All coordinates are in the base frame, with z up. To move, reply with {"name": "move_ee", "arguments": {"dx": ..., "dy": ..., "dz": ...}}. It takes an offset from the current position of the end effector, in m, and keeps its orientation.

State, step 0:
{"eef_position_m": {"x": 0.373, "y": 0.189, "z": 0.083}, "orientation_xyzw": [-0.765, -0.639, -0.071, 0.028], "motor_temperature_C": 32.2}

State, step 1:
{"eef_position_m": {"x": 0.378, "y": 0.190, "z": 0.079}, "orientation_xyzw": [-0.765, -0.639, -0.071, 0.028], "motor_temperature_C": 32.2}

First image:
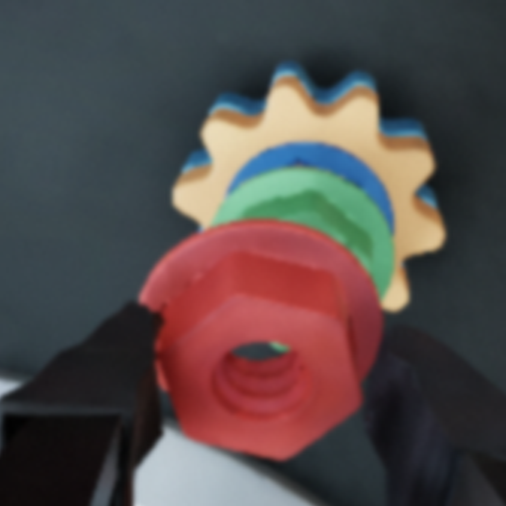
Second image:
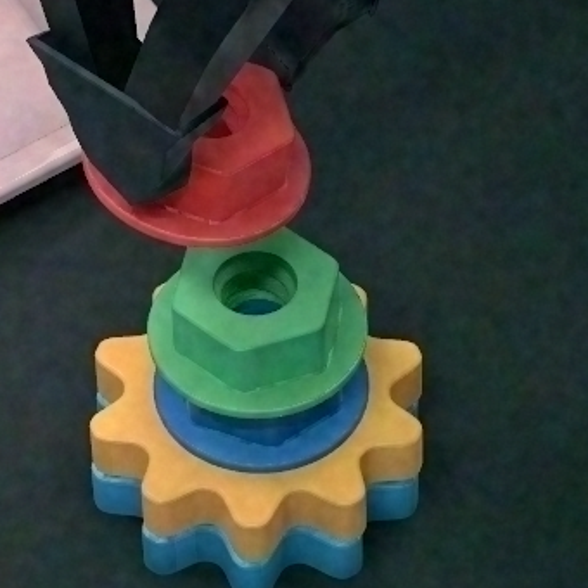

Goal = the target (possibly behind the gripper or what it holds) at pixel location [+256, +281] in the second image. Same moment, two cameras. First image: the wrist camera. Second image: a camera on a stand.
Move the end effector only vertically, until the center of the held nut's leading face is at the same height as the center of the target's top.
{"name": "move_ee", "arguments": {"dx": 0.000, "dy": 0.000, "dz": -0.026}}
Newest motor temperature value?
32.2 C
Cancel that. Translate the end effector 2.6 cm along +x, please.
{"name": "move_ee", "arguments": {"dx": 0.026, "dy": 0.000, "dz": 0.000}}
